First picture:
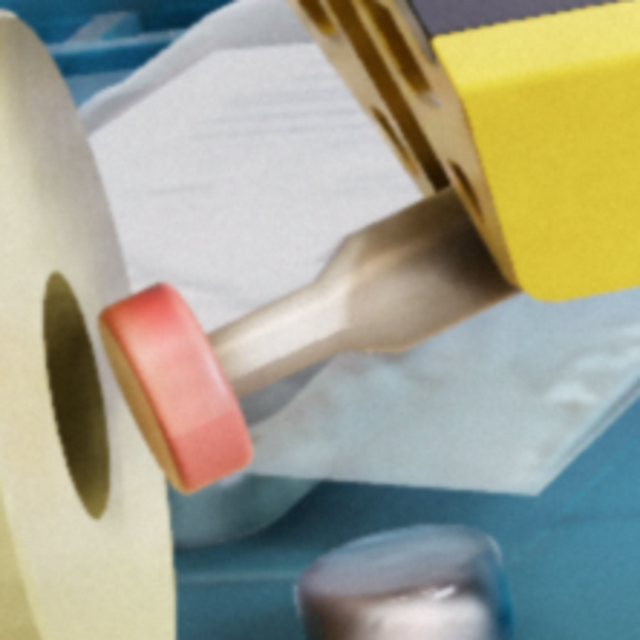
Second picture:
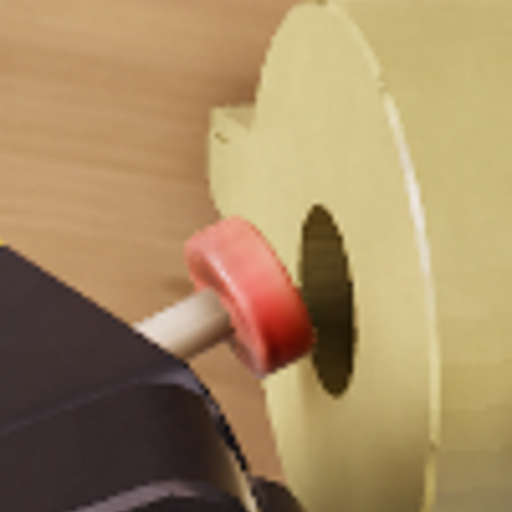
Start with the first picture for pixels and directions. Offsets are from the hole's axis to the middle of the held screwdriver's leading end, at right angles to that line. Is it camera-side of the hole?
Yes.

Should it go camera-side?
No.

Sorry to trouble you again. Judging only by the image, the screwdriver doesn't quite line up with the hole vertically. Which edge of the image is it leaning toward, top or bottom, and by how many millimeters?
Bottom, 1.6 mm

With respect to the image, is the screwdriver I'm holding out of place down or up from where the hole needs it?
down

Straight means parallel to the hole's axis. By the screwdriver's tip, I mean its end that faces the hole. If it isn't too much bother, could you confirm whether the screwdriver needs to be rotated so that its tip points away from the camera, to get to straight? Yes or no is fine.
Yes

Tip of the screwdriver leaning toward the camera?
Yes

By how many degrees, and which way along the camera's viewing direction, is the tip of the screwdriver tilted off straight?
18° toward the camera

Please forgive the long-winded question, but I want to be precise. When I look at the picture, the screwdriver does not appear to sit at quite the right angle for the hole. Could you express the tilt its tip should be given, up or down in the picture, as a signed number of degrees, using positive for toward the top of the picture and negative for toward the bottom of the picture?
+15°

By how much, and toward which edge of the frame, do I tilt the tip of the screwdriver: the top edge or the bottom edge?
15° toward the top edge
